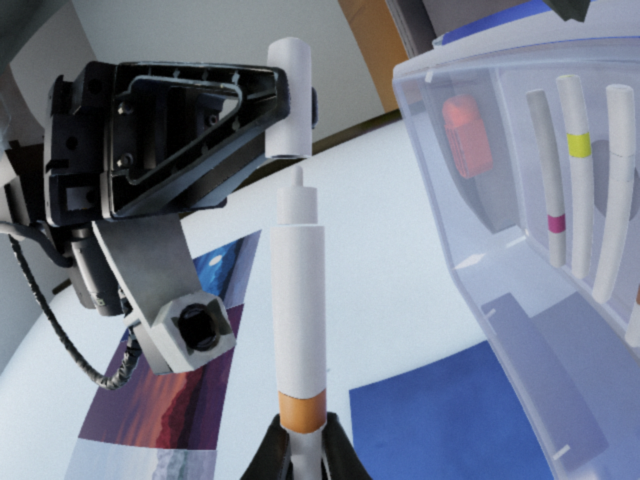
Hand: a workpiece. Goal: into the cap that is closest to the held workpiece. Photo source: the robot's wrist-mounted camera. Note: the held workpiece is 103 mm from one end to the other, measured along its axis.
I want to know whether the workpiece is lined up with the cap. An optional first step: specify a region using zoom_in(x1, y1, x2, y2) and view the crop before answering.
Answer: zoom_in(230, 110, 450, 330)
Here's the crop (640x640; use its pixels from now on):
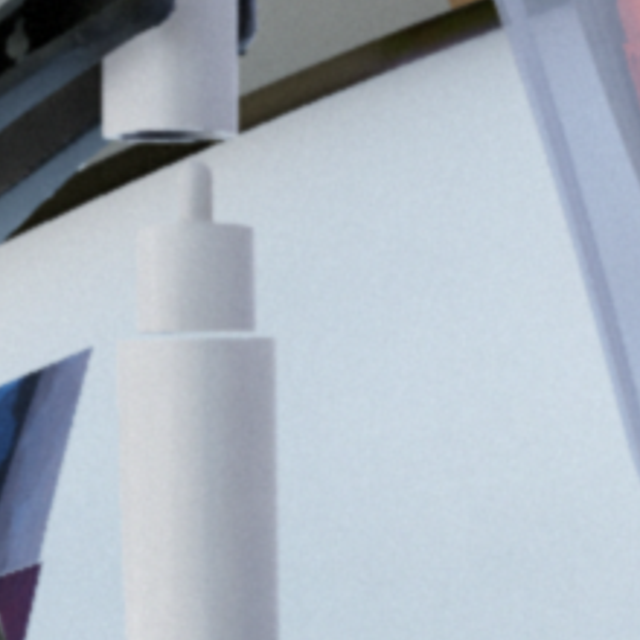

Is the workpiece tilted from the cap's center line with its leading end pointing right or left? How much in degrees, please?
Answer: 0°

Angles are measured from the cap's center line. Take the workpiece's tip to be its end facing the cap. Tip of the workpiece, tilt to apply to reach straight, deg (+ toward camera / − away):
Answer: 8°

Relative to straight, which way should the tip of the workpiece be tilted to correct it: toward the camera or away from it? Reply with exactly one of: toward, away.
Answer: toward

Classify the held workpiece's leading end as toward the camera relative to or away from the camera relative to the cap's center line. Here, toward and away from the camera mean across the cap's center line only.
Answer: toward

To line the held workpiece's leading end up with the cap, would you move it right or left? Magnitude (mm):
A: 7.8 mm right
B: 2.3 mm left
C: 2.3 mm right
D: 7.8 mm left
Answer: B
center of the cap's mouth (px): (170, 135)
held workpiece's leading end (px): (195, 160)
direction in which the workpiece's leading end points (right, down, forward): [-0.01, -1.00, -0.04]
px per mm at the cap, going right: 9.7
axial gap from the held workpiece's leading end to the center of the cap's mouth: 3.6 mm
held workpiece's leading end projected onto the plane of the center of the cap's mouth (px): (195, 120)
